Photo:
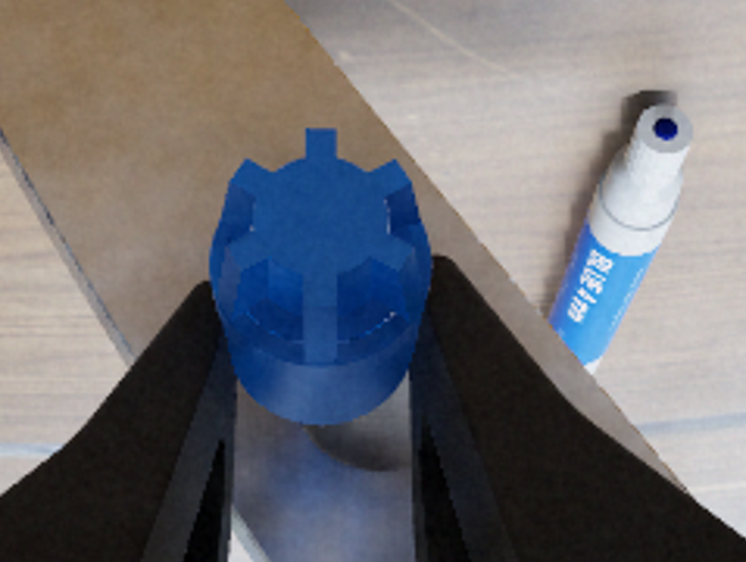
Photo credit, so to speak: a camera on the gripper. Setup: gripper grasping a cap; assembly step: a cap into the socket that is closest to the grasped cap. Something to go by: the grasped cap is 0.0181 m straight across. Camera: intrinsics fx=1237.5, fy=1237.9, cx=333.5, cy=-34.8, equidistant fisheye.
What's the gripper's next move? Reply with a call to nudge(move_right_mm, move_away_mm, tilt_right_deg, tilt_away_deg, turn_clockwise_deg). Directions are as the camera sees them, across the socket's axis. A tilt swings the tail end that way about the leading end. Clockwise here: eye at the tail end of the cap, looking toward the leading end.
nudge(6.2, 1.9, -1, 3, 0)
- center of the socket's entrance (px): (380, 387)
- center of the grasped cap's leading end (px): (320, 337)
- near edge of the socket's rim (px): (379, 471)
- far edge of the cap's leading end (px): (323, 252)
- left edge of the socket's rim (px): (291, 385)
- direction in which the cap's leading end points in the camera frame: [-0.01, 0.59, 0.81]
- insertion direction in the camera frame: [0.01, 0.63, 0.78]
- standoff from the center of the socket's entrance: 19.8 mm
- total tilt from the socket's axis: 3 degrees
